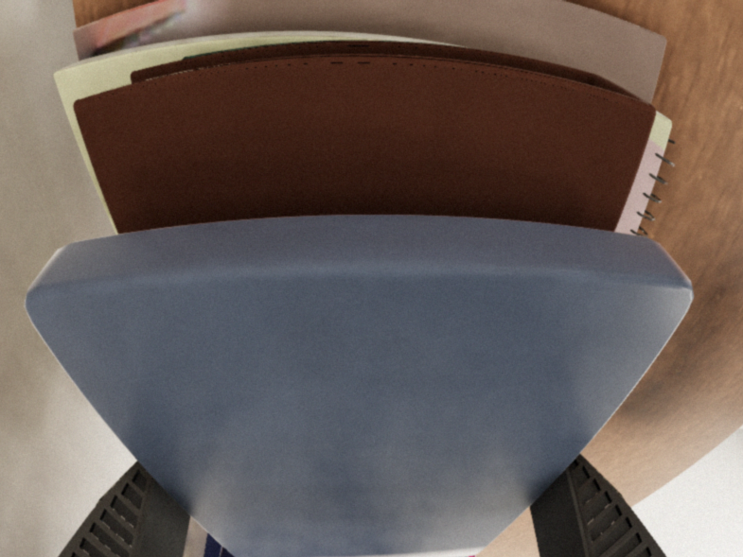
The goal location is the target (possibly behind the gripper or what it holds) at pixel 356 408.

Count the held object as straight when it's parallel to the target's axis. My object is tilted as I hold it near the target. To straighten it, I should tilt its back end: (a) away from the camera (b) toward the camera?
a
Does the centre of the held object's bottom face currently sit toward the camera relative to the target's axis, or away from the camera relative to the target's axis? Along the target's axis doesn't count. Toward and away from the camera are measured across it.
toward
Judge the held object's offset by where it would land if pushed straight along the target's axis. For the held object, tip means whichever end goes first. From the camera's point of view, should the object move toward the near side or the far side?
Toward the far side.
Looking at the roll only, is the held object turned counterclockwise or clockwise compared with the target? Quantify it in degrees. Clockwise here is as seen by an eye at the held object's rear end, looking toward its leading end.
clockwise, 0.7°
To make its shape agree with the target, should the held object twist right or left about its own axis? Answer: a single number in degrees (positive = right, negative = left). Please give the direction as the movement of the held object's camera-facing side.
-0.7
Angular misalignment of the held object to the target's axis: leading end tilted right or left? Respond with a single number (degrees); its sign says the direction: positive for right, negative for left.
-5.8
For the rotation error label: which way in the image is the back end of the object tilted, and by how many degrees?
Right, 5.8°
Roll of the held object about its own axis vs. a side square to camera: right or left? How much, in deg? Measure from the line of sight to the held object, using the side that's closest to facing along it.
right, 1.9°
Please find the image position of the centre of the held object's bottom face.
(361, 463)
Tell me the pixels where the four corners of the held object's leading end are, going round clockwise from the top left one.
(49, 243), (666, 236), (473, 529), (241, 535)
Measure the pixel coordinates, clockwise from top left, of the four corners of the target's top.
(67, 101), (662, 107), (461, 512), (256, 499)
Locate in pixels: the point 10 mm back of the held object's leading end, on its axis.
(362, 496)
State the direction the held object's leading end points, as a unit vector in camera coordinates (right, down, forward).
[-0.02, -0.76, 0.65]
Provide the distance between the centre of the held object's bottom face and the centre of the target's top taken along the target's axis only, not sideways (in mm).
20.1 mm
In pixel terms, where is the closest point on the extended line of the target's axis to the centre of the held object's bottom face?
(351, 467)
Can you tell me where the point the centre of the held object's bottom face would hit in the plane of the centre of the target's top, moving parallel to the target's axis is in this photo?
(365, 402)
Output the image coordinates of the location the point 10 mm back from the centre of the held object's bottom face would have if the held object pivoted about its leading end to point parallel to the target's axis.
(358, 496)
